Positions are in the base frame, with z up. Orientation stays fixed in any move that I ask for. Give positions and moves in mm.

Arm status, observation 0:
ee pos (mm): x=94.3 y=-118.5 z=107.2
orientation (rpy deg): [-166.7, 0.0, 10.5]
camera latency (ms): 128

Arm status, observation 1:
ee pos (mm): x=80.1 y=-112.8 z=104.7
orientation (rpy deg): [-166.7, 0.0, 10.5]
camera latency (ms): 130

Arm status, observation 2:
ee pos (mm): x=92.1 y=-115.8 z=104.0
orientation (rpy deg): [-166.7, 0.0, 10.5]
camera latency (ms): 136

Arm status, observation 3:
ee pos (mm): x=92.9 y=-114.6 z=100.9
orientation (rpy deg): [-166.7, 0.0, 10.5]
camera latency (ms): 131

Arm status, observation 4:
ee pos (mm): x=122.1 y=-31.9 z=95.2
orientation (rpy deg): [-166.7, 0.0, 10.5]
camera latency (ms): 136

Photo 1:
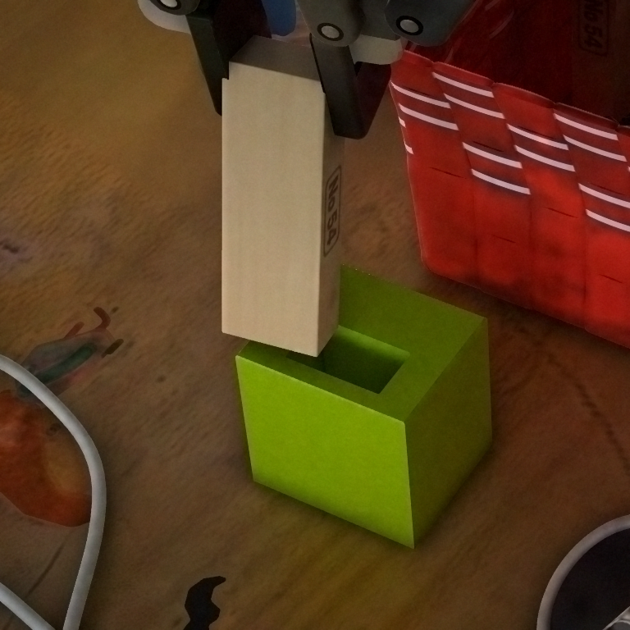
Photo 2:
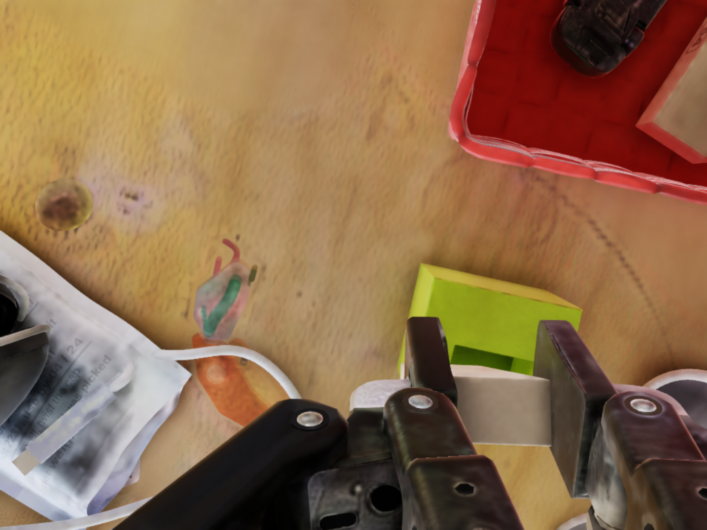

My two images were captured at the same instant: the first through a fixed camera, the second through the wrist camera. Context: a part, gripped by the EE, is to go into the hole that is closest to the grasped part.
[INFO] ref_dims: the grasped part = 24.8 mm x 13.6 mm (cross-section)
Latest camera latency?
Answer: 136 ms

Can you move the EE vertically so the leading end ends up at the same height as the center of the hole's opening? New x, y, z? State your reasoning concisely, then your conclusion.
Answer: Now at x=122.1 y=-31.9 z=95.2
Move by x=0.0 y=0.0 z=-5.8
x: 122.1 + 0.0 = 122.1
y: -31.9 + 0.0 = -31.9
z: 95.2 - 5.8 = 89.4
Answer: x=122.1 y=-31.9 z=89.4

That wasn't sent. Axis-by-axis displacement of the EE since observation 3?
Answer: x=29.2 y=82.7 z=-5.7

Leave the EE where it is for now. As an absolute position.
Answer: x=122.1 y=-31.9 z=95.2
